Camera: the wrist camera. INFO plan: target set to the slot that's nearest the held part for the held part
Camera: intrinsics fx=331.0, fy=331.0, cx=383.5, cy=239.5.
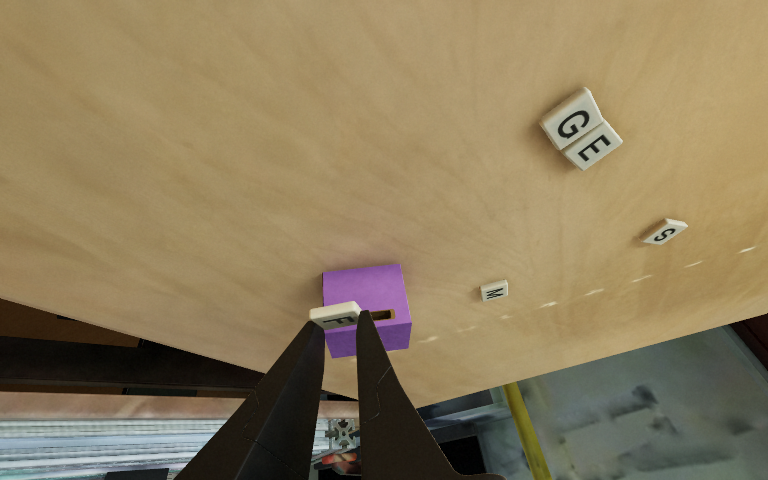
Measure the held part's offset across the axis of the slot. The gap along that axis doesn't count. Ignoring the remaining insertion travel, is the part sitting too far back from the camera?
No.
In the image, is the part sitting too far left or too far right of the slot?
Left
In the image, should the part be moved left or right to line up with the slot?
Right
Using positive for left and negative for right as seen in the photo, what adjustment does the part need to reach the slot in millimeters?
-13.0 mm
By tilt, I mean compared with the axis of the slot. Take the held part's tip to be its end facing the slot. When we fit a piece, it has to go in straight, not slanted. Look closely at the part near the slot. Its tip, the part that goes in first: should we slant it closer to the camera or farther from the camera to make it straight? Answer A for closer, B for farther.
A
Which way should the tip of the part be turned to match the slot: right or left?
Left
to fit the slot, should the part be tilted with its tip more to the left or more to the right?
left
